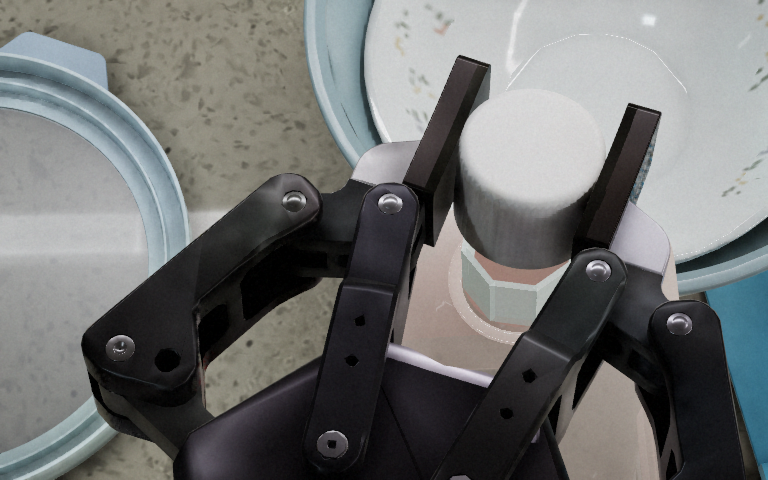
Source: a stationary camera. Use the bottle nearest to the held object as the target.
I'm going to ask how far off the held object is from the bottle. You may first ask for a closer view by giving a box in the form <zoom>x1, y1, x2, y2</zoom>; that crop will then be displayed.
<zoom>360, 60, 640, 340</zoom>
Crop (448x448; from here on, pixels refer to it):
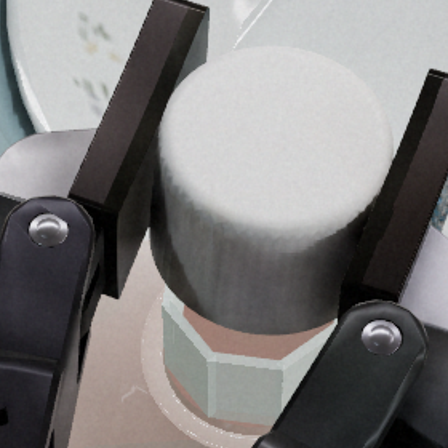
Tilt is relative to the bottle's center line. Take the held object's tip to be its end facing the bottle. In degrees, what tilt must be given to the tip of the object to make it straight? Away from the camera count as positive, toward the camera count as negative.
+9°
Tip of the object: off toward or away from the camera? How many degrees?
Toward, 9°
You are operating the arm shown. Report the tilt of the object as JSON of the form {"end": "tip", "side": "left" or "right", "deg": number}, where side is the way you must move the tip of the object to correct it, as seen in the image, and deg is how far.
{"end": "tip", "side": "right", "deg": 3}
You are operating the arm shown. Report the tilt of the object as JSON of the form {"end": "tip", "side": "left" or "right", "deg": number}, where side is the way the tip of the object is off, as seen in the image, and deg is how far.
{"end": "tip", "side": "left", "deg": 3}
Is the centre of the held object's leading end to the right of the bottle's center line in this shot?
Yes
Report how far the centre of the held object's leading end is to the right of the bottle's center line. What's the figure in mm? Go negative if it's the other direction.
0.9
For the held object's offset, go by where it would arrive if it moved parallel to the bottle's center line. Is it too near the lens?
No
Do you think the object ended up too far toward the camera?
No
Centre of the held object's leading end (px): (265, 238)
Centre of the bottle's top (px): (258, 281)
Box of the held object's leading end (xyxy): [149, 143, 383, 337]
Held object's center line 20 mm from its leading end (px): (275, 153)
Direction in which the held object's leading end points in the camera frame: [0.00, 0.54, 0.84]
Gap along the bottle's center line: 4.0 mm
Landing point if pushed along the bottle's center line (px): (265, 250)
